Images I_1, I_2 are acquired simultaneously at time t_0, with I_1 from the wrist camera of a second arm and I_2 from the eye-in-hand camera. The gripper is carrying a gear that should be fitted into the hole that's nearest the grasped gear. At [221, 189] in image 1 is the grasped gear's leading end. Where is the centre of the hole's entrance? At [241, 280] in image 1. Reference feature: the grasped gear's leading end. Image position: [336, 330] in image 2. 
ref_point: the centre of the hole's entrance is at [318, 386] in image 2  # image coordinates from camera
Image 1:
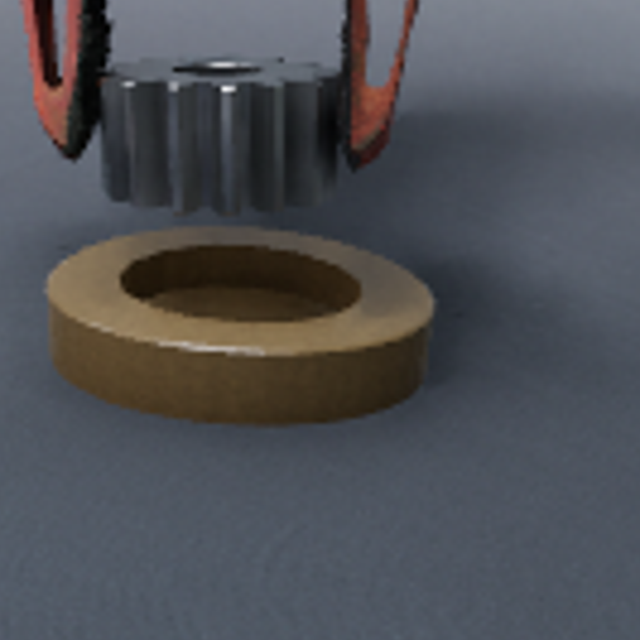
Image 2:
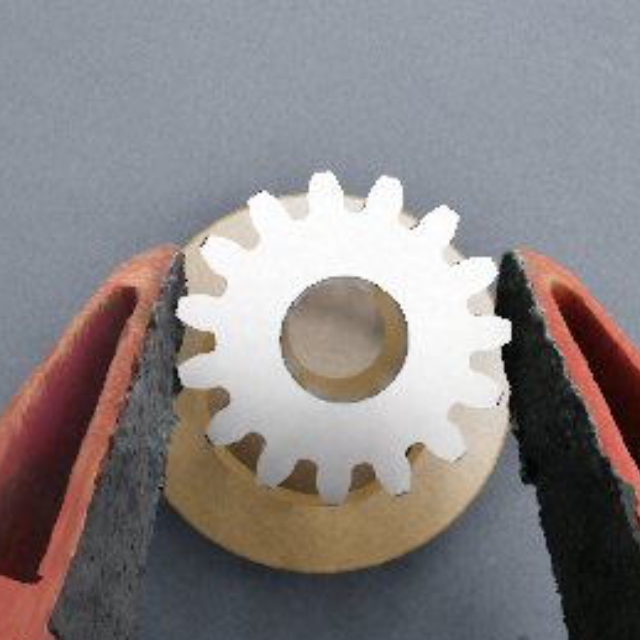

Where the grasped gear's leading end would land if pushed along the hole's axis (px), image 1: [218, 297]
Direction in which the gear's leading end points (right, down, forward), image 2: [-0.03, 0.20, 0.98]
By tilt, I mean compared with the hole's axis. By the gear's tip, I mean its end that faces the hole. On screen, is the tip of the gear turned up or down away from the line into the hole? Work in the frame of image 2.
up
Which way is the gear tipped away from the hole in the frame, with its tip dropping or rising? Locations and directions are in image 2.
rising
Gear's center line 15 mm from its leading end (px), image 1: [219, 118]
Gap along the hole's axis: 23.9 mm
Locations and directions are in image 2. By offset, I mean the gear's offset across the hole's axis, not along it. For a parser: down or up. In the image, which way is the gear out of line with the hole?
up
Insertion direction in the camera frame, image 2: [0.02, 0.25, 0.97]
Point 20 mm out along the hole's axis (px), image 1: [244, 194]
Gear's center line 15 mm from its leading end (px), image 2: [341, 335]
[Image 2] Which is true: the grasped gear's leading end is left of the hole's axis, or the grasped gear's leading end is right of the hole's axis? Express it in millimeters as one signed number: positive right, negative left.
3.6
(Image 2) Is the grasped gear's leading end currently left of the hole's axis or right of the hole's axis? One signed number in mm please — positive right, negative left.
3.6
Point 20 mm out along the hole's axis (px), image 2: [314, 395]
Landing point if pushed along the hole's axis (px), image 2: [337, 332]
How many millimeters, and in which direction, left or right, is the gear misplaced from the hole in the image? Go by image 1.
4.2 mm, left
